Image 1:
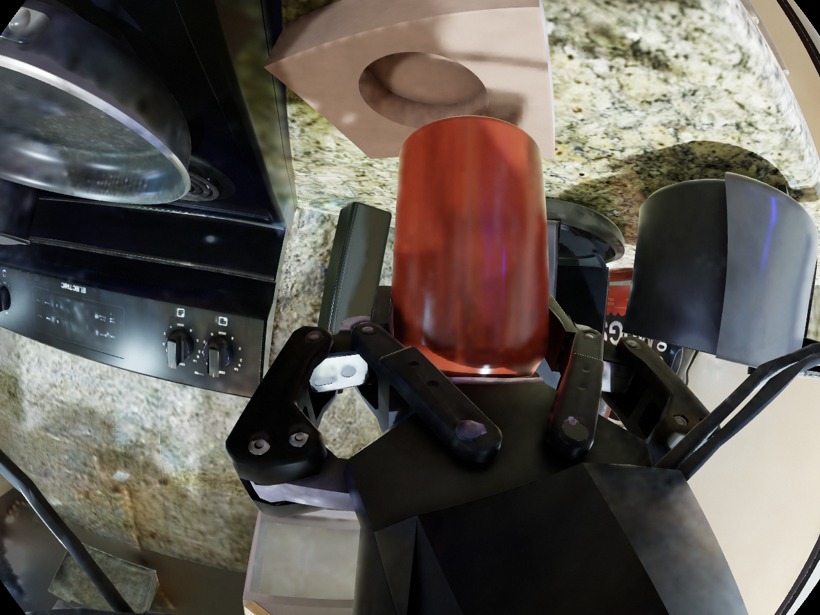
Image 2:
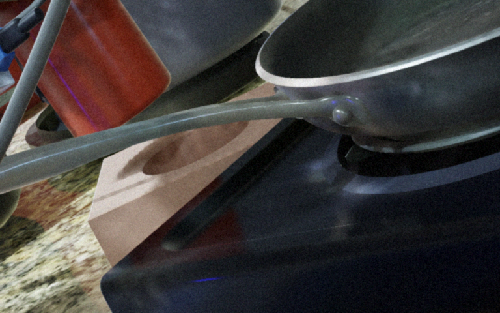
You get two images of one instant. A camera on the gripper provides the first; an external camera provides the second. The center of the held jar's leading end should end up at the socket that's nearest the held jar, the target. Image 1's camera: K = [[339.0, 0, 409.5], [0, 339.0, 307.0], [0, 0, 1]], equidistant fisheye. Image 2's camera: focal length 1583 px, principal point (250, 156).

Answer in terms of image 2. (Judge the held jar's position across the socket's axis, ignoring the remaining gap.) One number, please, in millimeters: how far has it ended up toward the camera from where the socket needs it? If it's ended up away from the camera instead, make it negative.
-10.5 mm

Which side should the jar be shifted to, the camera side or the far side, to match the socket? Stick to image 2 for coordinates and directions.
The camera side, 10.5 mm.

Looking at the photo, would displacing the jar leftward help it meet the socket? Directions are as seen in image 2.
No

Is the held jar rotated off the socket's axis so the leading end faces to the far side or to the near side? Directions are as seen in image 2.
near side

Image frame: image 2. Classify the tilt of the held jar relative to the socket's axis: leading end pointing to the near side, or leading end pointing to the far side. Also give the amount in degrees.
near side, 2 degrees
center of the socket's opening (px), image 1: (422, 96)
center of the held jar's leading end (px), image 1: (470, 152)
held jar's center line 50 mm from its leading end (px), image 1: (470, 244)
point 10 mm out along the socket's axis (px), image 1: (420, 109)
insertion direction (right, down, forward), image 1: [0.17, -0.98, 0.03]
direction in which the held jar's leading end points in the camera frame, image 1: [0.04, -1.00, 0.08]
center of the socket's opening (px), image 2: (195, 144)
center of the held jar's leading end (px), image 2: (126, 111)
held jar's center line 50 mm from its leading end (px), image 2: (80, 46)
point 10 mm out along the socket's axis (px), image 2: (188, 131)
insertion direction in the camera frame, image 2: [0.43, 0.86, 0.26]
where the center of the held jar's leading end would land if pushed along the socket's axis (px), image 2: (152, 162)
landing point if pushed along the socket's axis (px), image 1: (477, 98)
